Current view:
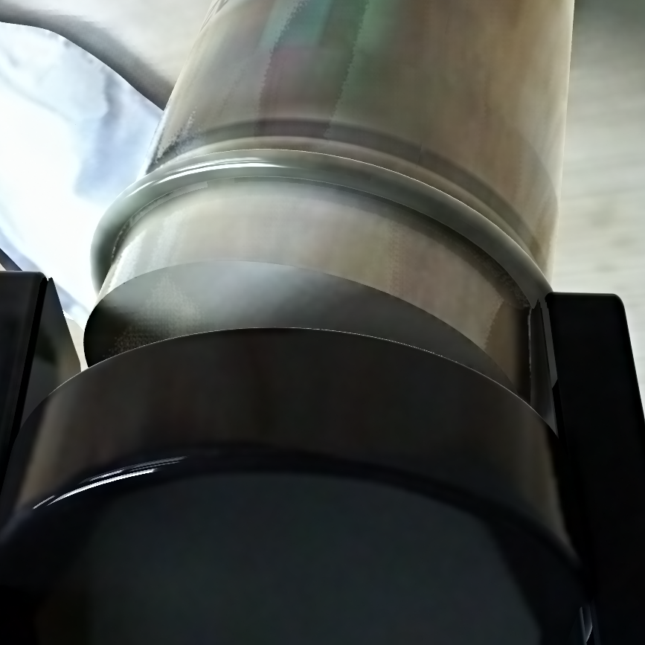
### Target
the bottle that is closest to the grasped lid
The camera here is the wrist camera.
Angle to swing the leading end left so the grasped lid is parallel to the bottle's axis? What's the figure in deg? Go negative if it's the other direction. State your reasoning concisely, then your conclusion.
Leading end at (289, 504)
10 mm back along its center line: (285, 614)
If it were straight, that would be at (262, 616)
The difference has a component of 21.1 px right
At about 12.12 px/mm, that's 21.1 / 12.12 = 1.7 mm
Its back end leans asin(1.7 / 10) = 10° that way, so its leading end points left
So: -10
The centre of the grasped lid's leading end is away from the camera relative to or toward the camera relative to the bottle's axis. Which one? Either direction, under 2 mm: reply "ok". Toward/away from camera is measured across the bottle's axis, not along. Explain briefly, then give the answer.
Leading end at (289, 504), bottle at (298, 403)
Gap along the axis ≈ 12.0 mm
Pushed straight on, it lands at (317, 389)
Its miss has a component of 18.1 px toward the camera
Scale that way ≈ 5.11 px/mm
Offset = 18.1 / 5.11 = 3.5 mm
So: toward
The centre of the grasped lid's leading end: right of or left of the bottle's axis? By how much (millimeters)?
1.5 mm right
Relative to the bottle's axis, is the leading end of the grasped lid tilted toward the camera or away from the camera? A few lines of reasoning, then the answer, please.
If it were straight, the grasped lid would be seen about 66° from end-on
It's seen about 60° from end-on
Its back end leans 66 - 60 = 6° toward the camera, so its leading end points away from the camera
So: away
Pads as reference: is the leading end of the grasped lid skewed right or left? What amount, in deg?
0°
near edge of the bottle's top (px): (328, 272)
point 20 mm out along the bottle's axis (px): (248, 602)
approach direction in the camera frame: [0.23, -0.72, 0.66]
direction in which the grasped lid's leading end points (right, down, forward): [0.04, -0.67, 0.74]
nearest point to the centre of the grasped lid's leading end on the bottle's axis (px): (269, 515)
